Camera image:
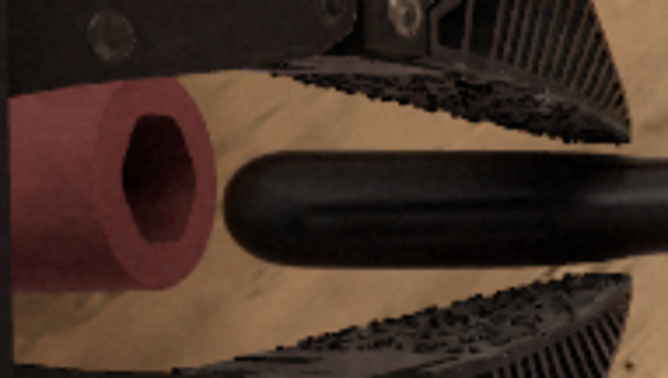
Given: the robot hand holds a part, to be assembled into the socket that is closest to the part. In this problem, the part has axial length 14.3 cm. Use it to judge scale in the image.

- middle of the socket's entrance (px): [160, 179]
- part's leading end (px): [228, 207]
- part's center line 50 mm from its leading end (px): [565, 206]
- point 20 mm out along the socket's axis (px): [296, 178]
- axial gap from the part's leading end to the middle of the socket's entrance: 13.5 mm
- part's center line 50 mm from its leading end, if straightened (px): [564, 202]
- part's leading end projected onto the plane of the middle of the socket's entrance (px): [132, 209]
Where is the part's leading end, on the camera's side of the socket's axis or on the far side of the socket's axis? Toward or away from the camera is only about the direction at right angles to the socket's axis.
camera's side
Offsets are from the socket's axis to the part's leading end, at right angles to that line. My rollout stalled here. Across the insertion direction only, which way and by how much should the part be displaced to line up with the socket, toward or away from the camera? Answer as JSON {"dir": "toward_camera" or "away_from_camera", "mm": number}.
{"dir": "away_from_camera", "mm": 8.4}
